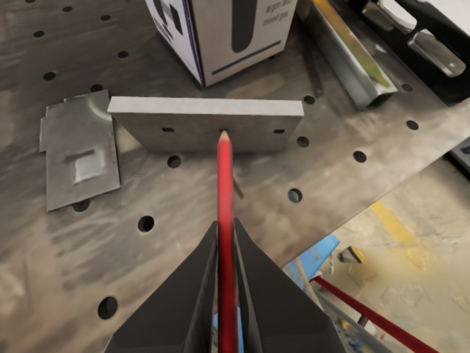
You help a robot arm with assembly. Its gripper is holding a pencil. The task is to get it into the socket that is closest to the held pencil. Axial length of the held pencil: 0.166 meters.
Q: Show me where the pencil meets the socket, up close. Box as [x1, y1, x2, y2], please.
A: [190, 100, 290, 200]
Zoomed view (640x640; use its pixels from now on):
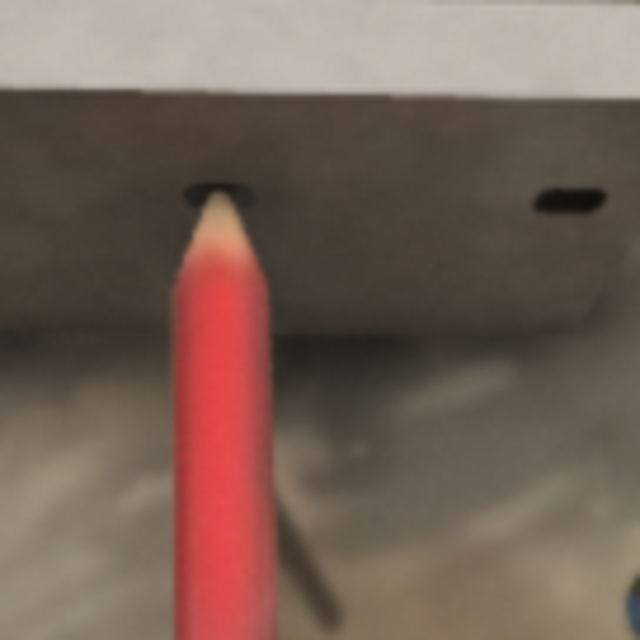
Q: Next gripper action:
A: Swing the pencil's tail end 2 deg closer to the camera, pivoting on its leading end. Move the pencil 4.6 mm farther from the camera. Then slide it straight in.
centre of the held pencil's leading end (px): [219, 194]
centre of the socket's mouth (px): [220, 196]
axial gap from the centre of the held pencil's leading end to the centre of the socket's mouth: 3.0 mm
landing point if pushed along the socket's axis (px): [219, 176]
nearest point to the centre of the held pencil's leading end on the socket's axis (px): [220, 214]
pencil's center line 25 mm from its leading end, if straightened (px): [217, 354]
